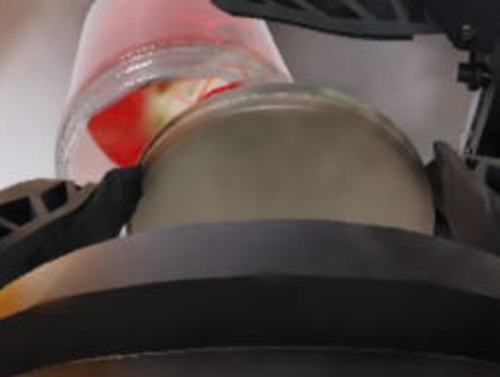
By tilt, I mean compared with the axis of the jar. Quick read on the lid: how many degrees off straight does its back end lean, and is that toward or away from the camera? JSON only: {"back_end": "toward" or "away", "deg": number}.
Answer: {"back_end": "toward", "deg": 11}
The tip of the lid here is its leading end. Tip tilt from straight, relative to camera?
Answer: 11° away from the camera.
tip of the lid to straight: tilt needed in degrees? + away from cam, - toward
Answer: -11°
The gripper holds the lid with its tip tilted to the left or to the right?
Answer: The tip is tilted to the right.
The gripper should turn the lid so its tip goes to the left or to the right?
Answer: So the tip goes to the left.
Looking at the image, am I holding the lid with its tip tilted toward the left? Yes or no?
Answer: No
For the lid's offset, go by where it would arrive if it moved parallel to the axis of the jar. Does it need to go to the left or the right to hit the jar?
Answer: left
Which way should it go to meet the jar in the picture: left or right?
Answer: Left
